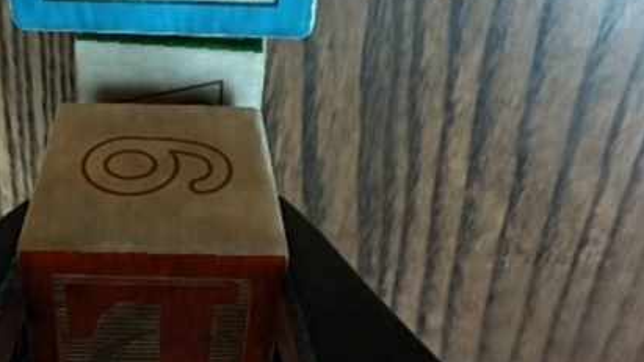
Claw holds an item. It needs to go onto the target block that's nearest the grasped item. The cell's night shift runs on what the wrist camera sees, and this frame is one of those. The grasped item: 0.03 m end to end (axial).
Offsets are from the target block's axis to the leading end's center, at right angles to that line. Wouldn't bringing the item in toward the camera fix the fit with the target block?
Yes

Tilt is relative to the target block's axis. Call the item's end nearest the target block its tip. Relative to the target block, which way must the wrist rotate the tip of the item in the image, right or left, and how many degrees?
Right, 6.7 degrees

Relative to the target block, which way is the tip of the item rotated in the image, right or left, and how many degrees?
Left, 6.7 degrees
